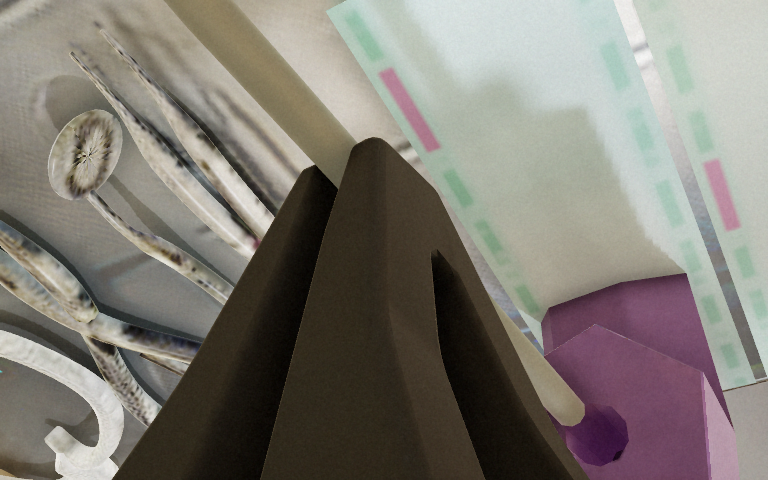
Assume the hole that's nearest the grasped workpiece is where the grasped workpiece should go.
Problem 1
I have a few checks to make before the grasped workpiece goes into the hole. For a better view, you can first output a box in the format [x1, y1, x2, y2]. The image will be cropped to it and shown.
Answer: [490, 320, 650, 480]
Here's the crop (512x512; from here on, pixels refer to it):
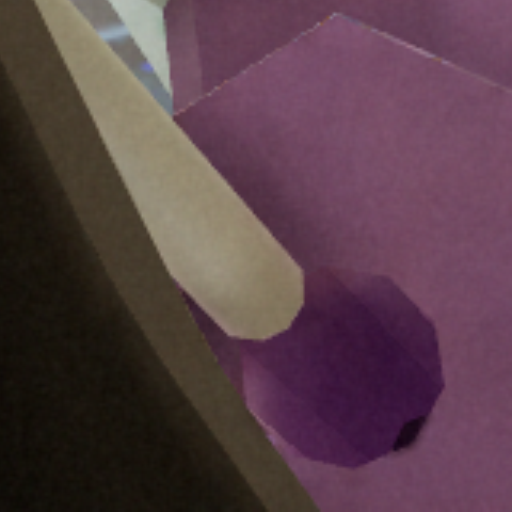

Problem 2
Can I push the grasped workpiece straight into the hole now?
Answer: Not yet. Tilt the grasped workpiece's tail end 5° right and 11° down in the image, pivoting on its leading end. Then push it straight in.
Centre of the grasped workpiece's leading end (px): (262, 300)
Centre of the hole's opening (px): (339, 365)
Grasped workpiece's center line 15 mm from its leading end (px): (139, 163)
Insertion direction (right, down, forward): [0.48, 0.46, 0.75]
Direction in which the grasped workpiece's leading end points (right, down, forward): [0.55, 0.58, 0.60]
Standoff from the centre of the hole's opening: 7.2 mm
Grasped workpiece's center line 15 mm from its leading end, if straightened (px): (169, 210)
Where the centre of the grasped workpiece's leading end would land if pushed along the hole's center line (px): (301, 338)
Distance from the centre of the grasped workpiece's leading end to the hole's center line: 2.6 mm
